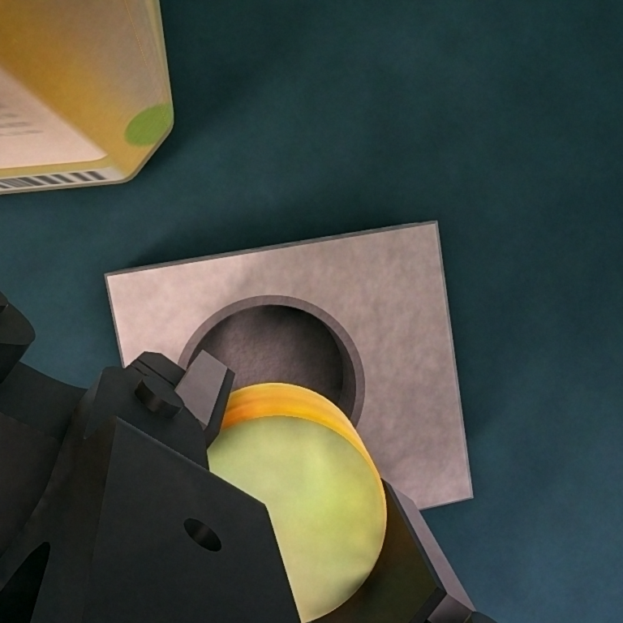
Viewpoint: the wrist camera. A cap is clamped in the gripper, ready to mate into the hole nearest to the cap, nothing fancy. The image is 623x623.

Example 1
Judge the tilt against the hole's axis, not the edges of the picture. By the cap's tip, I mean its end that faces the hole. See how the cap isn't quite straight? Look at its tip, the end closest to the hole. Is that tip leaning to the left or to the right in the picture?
Right
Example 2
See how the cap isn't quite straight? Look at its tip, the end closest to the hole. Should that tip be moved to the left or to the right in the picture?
Left
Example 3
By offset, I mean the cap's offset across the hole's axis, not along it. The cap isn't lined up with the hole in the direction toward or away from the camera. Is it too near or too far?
Too far
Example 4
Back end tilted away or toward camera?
toward
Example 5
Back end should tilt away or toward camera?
away
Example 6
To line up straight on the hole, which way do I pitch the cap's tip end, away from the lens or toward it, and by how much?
Toward the lens, 2°
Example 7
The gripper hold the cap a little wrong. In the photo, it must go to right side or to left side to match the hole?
Right side
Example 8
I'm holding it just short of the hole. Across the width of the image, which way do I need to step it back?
To the right.
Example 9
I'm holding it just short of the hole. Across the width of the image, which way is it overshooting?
To the left.
